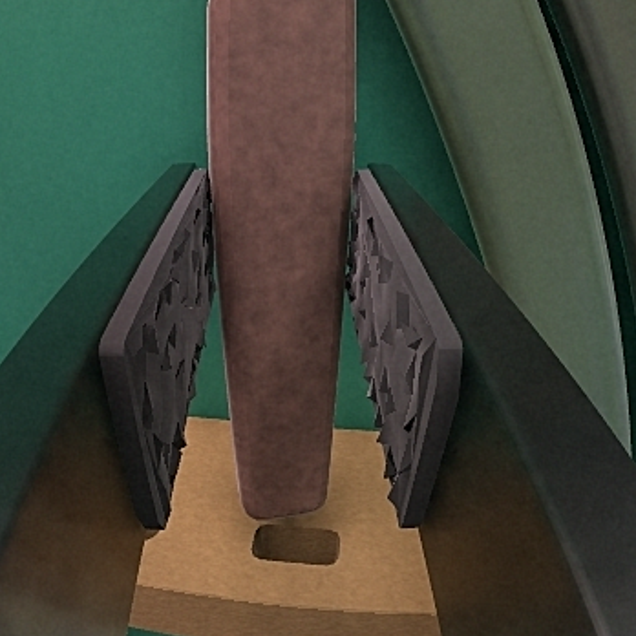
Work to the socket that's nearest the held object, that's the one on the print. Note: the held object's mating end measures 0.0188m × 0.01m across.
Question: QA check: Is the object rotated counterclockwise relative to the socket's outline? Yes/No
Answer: Yes

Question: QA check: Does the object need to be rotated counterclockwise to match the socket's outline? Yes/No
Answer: No

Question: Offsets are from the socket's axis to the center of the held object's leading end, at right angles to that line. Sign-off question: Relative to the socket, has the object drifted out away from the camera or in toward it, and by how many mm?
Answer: Out away from the camera, 3 mm

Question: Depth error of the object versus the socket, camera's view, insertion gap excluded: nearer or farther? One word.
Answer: farther

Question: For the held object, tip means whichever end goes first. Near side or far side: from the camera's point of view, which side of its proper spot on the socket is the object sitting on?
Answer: Far side

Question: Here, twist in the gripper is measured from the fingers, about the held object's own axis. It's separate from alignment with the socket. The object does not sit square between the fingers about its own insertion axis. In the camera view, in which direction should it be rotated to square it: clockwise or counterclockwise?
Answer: Clockwise

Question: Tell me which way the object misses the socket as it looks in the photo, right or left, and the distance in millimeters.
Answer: Left, 3 millimeters

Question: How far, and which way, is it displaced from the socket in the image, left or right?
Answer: 3 mm left

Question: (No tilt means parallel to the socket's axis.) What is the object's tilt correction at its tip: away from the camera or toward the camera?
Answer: The tip needs 2° away from the camera.

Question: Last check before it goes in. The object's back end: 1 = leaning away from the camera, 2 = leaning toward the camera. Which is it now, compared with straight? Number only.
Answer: 1

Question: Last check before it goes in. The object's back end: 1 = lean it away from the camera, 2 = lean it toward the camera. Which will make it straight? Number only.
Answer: 2
